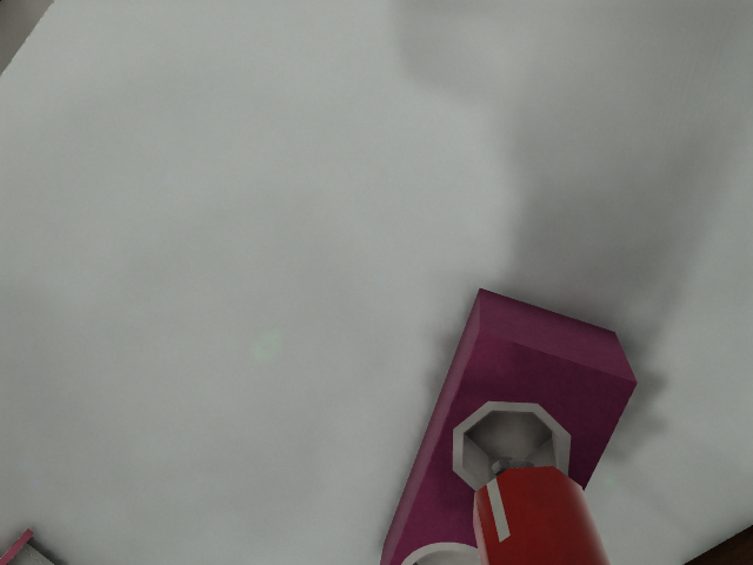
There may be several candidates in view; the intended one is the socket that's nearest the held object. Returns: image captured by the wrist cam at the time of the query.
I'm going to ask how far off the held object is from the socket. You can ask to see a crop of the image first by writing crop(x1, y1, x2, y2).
crop(390, 315, 640, 565)
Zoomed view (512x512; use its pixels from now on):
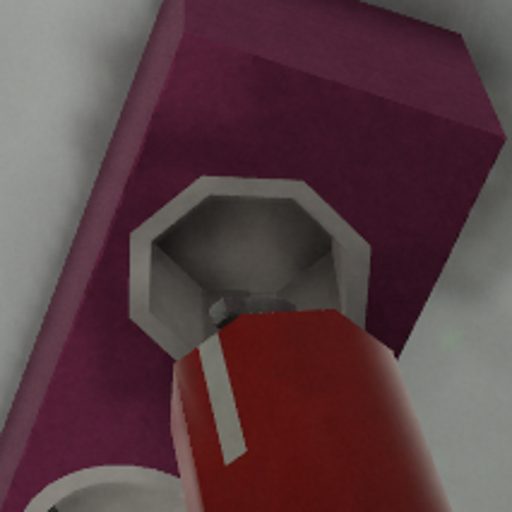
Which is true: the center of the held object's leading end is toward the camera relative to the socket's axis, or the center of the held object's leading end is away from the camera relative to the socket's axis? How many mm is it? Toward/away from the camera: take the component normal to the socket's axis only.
toward, 5.4 mm
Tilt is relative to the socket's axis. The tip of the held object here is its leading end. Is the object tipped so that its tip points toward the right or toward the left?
Its tip points toward the left.
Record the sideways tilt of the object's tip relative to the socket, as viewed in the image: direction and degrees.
Left, 9°
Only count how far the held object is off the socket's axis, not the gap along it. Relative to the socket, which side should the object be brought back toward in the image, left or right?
Left
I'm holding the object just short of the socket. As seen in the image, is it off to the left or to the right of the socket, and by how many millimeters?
To the right, 1.5 mm
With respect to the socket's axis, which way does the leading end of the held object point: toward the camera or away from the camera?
toward
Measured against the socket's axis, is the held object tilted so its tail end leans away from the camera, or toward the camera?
away
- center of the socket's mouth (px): x=247, y=282
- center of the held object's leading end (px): x=259, y=315
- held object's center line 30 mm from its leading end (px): x=302, y=467
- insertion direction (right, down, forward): [0.14, -0.33, 0.93]
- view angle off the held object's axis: 48°
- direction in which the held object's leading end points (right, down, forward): [-0.05, -0.53, 0.85]
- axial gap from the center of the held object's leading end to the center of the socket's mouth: 18.1 mm
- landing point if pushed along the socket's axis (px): x=254, y=256
